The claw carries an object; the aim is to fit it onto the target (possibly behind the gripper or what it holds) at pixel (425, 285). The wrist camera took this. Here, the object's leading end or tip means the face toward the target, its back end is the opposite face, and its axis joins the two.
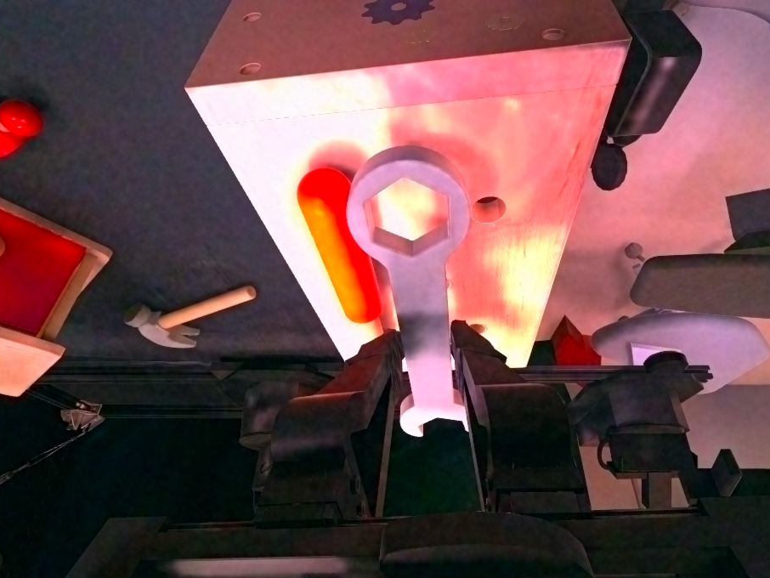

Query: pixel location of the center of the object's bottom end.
(424, 331)
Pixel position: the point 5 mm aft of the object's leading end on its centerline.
(424, 340)
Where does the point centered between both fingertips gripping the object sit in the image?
(426, 337)
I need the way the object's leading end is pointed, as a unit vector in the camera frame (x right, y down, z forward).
[0.01, -0.75, 0.66]
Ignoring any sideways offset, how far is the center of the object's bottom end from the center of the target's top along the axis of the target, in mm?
33.6 mm
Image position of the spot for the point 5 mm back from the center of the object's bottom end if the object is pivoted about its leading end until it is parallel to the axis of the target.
(424, 342)
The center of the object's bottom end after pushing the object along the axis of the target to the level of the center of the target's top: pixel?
(424, 270)
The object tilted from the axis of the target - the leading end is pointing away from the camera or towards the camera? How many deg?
Away, 10 degrees
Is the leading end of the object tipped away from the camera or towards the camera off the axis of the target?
Away
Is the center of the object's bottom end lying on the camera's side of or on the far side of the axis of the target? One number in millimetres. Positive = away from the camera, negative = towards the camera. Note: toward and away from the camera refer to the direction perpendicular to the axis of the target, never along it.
-11.4
